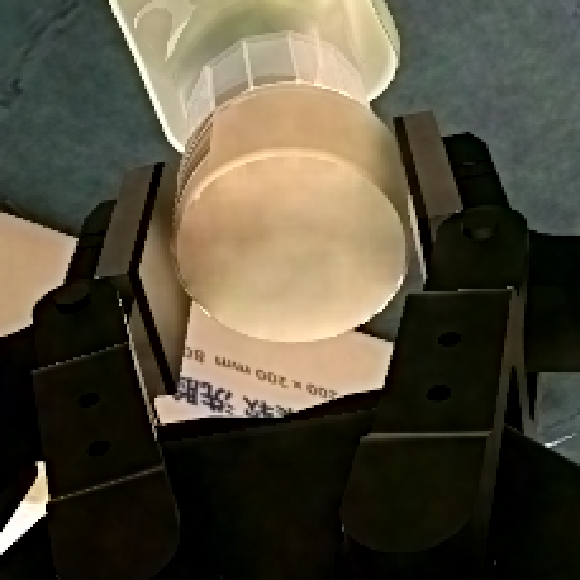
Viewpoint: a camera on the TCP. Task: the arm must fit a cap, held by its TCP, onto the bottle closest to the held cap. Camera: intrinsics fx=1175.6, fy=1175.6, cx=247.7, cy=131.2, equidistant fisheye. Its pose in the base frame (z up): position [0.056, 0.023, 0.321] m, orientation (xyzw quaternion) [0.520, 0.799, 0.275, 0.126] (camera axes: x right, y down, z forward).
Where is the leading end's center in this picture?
(292,185)
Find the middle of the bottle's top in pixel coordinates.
(286,159)
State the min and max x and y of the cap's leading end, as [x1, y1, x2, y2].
[178, 83, 406, 276]
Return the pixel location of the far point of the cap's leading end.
(308,276)
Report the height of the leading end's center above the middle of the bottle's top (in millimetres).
7.0 mm
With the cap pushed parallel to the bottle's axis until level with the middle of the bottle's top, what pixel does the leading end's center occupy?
(287,160)
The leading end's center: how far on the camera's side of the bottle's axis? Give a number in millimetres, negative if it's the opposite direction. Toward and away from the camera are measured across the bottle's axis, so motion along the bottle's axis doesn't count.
-0.3
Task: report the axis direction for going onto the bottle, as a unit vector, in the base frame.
[0.00, 0.00, -1.00]
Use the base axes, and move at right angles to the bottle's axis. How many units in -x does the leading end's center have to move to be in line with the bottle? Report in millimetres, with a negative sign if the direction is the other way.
0.1
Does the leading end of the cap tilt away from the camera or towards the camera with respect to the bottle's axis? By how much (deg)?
away, 6°
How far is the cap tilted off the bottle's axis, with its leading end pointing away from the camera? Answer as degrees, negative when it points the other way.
6
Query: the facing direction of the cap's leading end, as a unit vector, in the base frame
[0.03, 0.15, -0.99]
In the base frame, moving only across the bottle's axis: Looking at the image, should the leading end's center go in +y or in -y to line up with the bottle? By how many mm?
-y, 0.3 mm
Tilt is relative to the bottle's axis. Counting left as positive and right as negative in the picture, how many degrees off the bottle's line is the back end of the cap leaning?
6°
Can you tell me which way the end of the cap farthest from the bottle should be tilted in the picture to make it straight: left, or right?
Right
